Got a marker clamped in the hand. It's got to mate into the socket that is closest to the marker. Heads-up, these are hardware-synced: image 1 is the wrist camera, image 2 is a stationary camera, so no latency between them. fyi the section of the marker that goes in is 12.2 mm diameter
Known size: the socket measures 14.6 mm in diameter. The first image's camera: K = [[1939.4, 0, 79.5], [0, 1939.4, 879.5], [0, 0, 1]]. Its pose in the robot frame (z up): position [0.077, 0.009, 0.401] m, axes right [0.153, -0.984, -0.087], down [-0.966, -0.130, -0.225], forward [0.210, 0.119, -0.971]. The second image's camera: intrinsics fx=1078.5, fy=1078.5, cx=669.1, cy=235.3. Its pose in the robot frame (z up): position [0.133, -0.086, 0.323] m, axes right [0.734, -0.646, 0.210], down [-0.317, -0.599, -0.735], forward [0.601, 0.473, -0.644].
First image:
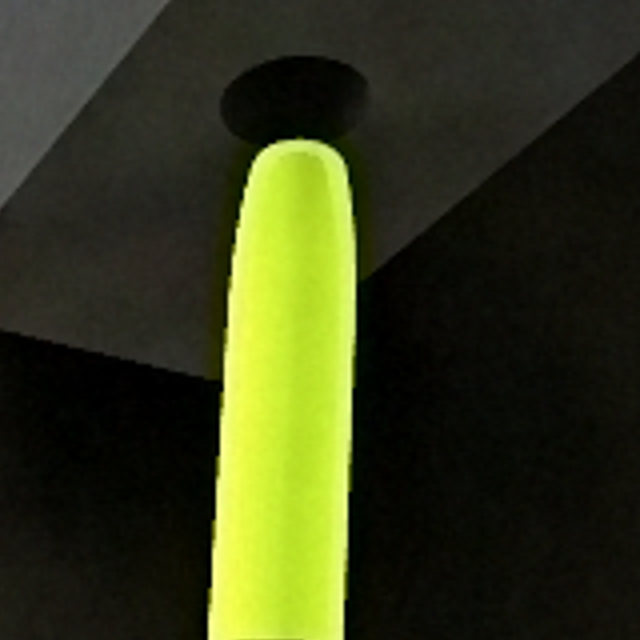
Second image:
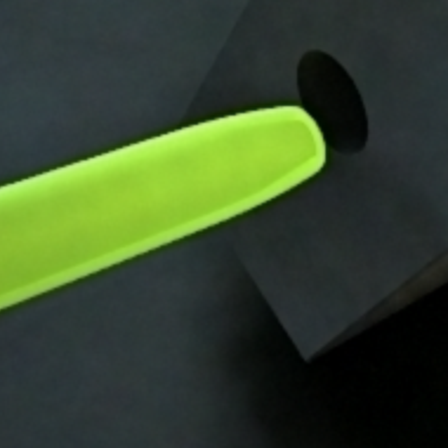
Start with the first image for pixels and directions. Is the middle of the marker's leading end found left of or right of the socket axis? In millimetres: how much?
right, 0.2 mm
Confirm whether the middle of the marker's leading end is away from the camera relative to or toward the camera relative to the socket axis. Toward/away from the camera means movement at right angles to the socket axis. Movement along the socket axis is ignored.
away
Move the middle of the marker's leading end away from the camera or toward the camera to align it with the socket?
toward
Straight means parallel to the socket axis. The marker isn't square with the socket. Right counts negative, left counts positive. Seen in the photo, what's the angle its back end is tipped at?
5°
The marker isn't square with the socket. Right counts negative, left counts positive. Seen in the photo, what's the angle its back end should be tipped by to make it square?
-5°
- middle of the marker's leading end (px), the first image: (299, 160)
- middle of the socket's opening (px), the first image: (295, 104)
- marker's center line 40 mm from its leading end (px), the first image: (279, 547)
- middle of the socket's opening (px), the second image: (331, 103)
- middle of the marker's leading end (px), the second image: (309, 136)
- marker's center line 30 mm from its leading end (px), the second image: (75, 221)
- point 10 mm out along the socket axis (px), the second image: (265, 129)
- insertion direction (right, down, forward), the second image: [0.62, -0.41, 0.67]
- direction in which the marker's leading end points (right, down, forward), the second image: [0.68, -0.38, 0.63]
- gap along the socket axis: 3.7 mm
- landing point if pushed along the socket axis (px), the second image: (333, 127)
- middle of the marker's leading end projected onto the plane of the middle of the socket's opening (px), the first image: (297, 127)
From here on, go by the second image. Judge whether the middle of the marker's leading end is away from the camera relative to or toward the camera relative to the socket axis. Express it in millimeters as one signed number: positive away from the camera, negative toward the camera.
2.3
